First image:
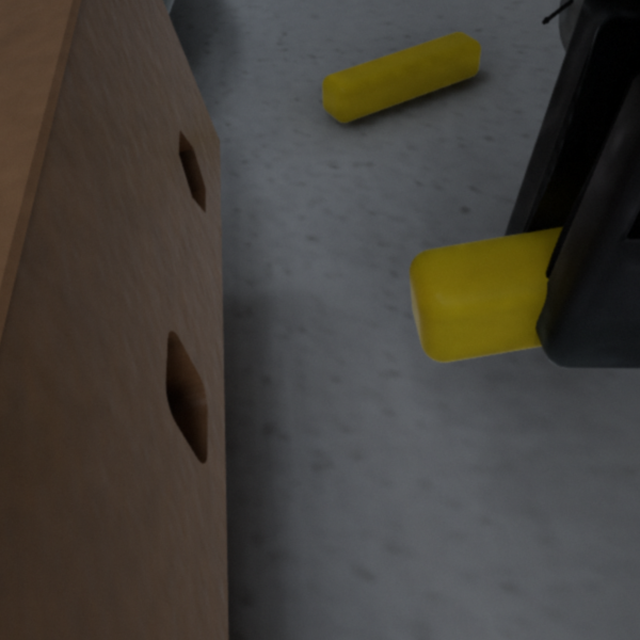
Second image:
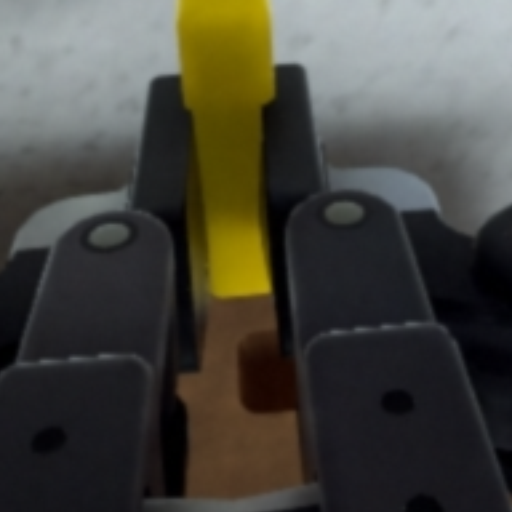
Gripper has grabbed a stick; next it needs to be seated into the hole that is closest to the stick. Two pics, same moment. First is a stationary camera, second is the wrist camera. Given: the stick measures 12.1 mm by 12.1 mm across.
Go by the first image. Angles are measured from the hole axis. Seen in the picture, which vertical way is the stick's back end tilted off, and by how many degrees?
Down, 4°
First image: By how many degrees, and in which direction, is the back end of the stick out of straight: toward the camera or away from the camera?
5°, away from the camera
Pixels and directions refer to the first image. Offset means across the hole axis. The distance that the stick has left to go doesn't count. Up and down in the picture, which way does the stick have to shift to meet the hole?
Down
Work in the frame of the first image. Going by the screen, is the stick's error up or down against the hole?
The error is up on the screen.
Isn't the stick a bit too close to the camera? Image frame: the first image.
No
